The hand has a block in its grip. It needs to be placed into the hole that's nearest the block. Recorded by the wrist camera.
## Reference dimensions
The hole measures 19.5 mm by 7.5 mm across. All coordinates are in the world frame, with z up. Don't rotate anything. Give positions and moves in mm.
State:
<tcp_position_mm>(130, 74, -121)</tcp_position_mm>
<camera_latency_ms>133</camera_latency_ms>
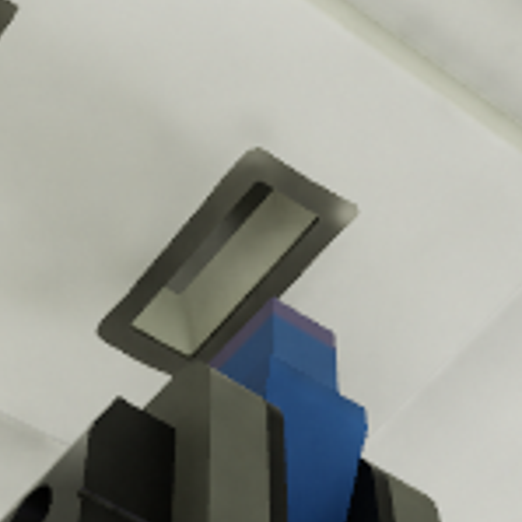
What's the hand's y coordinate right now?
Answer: 74 mm
